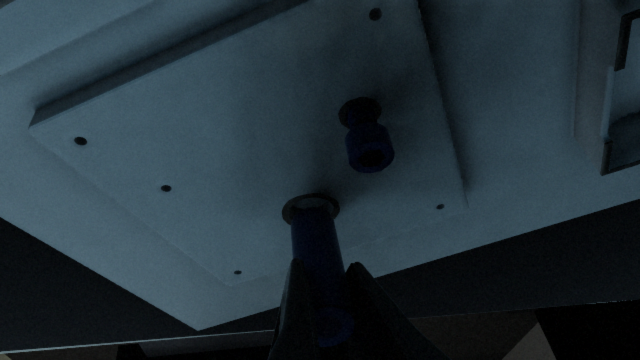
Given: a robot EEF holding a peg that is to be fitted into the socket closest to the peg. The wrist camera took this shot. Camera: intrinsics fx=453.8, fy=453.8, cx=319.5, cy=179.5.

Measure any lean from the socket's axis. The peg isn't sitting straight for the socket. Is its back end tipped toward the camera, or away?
Toward
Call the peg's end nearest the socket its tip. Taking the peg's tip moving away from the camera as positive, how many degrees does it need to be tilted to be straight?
-20°
